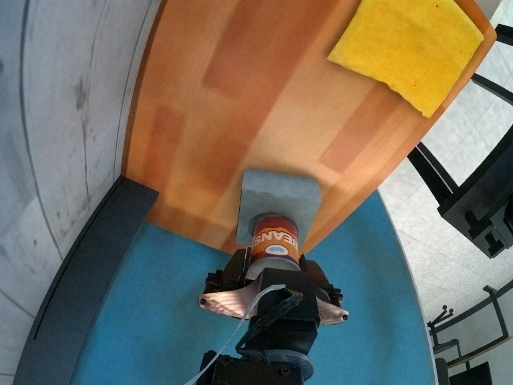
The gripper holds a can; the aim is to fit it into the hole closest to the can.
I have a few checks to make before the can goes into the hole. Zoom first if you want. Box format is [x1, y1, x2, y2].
[210, 180, 320, 290]
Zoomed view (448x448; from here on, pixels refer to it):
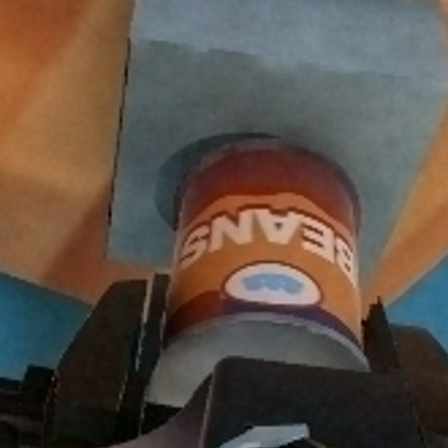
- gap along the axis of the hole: 4.9 mm
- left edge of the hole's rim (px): (153, 195)
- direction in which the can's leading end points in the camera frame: [0.09, -0.50, 0.86]
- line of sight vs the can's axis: 39°
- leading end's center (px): (266, 214)
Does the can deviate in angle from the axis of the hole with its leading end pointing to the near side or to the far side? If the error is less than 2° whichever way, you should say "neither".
far side
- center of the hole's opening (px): (246, 197)
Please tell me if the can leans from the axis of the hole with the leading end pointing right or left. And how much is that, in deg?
right, 1°
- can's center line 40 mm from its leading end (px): (262, 334)
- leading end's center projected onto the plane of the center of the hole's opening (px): (267, 198)
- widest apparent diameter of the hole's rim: 187 px
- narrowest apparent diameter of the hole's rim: 121 px
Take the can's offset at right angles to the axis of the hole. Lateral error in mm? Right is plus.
5.1 mm
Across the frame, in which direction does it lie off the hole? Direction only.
right
